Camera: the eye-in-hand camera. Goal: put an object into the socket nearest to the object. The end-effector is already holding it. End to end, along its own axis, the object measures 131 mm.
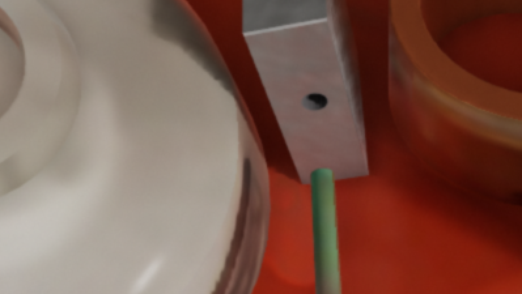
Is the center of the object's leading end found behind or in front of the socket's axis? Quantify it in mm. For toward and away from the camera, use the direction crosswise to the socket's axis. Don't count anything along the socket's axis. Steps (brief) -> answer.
Leading end at [322, 173], socket at [314, 101]
Gap along the axis ≈ 25.4 mm
Pushed straight in, it lands at [318, 102]
Its miss has a component of 0.8 px away from the viewer
Scale that way ≈ 2.13 px/mm
Offset = 0.8 / 2.13 = 0.4 mm
=> Behind, 0.4 mm
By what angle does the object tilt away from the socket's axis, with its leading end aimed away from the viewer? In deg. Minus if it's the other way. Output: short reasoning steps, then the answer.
Leading end at [322, 173]
30 mm back along its center line: [327, 271]
If it were straight, that would be at [327, 268]
The difference has a component of 3.3 px away from the viewer
At about 1.74 px/mm, that's 3.3 / 1.74 = 1.9 mm
Its tail end leans asin(1.9 / 30) = 4° that way, so its leading end points toward the viewer
=> -4
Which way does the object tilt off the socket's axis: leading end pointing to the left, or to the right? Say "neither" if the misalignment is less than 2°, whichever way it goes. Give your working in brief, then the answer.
Leading end at [322, 173]
30 mm back along its center line: [327, 271]
If it were straight, that would be at [327, 268]
The difference has a component of 0.1 px to the left
At about 3.81 px/mm, that's 0.1 / 3.81 = 0.0 mm
Its tail end leans asin(0.0 / 30) = 0° that way
=> neither
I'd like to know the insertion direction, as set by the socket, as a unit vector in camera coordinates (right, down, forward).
[-0.02, -0.86, 0.51]
